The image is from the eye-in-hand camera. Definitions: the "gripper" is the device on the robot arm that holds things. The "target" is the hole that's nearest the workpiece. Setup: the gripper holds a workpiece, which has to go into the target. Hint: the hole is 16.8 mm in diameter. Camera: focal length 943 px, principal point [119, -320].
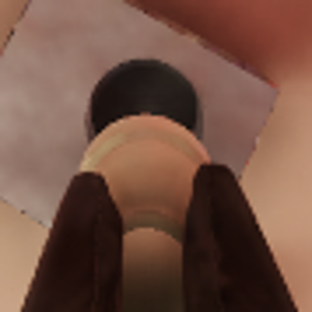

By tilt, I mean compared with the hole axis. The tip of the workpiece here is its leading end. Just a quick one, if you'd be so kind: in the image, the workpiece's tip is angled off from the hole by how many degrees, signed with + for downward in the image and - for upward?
-13°
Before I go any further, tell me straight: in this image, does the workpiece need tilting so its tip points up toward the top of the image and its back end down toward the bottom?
No
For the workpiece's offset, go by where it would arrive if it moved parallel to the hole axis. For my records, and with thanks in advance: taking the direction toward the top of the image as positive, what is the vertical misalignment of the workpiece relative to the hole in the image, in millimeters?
-2 mm
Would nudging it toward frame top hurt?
No
